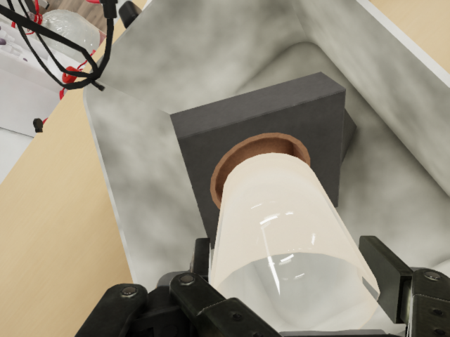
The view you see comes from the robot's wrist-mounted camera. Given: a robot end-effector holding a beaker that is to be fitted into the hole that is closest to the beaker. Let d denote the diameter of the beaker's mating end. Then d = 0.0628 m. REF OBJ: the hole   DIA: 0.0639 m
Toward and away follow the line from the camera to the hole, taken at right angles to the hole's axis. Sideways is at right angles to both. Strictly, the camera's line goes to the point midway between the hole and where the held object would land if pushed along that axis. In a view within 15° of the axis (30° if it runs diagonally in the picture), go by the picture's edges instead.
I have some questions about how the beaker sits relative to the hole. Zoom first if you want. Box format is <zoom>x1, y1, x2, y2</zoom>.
<zoom>160, 80, 400, 320</zoom>
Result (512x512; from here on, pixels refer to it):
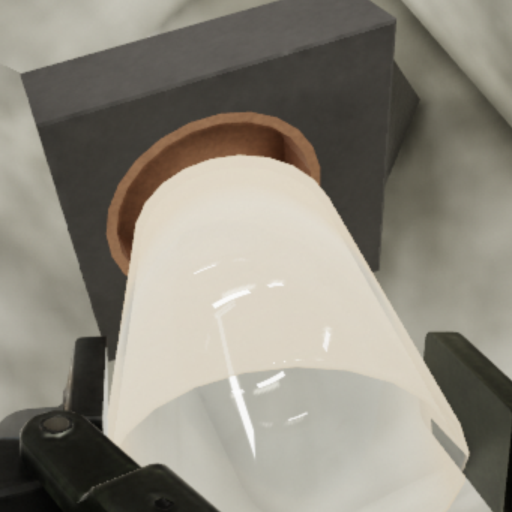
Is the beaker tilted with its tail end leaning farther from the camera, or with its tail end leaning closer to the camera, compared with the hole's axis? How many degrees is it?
Closer, 9°
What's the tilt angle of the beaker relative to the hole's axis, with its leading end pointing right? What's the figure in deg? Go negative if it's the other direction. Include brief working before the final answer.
Leading end at (234, 241)
50 mm back along its center line: (258, 371)
If it were straight, that would be at (312, 370)
The difference has a component of 46.0 px left
At about 4.18 px/mm, that's 46.0 / 4.18 = 11.0 mm
Its tail end leans asin(11.0 / 50) = 13° that way, so its leading end points right
Answer: 13
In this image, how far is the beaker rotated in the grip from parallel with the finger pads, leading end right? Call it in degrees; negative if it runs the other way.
1
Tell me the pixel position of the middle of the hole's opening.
(216, 211)
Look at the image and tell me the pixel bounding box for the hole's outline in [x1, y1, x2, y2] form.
[116, 121, 310, 288]
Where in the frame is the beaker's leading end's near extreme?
(192, 164)
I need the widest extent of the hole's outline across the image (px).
207 px
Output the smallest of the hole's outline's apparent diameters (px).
150 px
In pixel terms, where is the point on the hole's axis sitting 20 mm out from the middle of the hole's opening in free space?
(241, 252)
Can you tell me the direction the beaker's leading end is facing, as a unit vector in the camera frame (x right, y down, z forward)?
[0.00, -0.56, 0.83]
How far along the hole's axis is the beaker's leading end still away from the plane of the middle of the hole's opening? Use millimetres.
14.9 mm
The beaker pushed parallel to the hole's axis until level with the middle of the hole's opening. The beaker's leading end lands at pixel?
(216, 211)
